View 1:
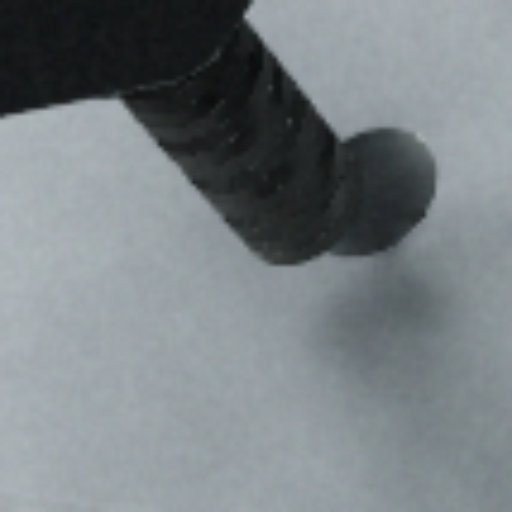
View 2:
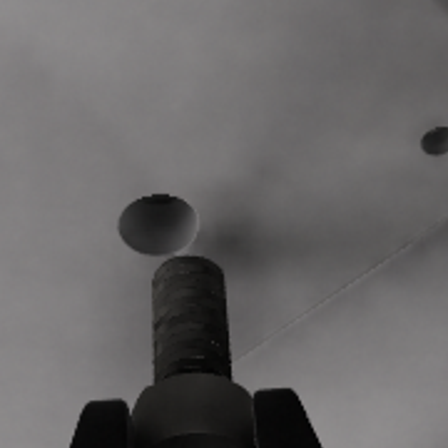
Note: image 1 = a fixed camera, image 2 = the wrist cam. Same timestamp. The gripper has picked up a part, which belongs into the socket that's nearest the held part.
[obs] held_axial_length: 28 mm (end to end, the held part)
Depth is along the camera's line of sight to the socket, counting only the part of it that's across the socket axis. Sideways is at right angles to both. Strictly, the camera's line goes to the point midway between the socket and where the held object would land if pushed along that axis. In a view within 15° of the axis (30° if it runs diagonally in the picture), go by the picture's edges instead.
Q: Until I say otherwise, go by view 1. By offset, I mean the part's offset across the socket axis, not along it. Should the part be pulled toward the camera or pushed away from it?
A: pushed
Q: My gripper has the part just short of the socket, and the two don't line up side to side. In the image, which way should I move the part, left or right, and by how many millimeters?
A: Right, 3.5 mm
